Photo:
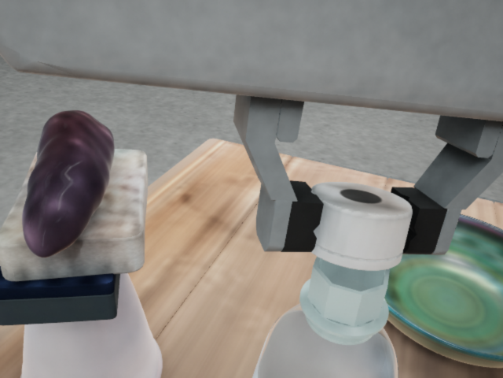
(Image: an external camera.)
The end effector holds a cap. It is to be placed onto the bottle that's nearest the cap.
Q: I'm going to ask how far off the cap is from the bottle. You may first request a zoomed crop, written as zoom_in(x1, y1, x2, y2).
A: zoom_in(280, 190, 460, 370)
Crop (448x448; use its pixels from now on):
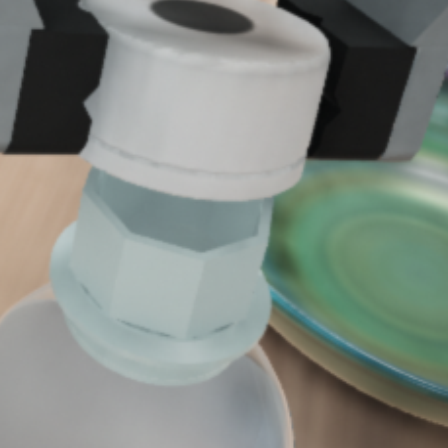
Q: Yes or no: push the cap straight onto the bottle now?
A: No. Tilt the cap's back end 12° to the near side, pivoting on its bottom. Shift the cap 1.9 mm right and 2.6 mm to the far side. Then slide it straight on.
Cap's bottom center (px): (175, 142)
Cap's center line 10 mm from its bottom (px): (190, 70)
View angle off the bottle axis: 53°
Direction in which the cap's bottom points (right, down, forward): [-0.12, 0.95, 0.30]
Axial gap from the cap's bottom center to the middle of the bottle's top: 9.6 mm
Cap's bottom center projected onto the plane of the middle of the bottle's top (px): (162, 200)
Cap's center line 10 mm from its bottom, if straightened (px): (189, 78)
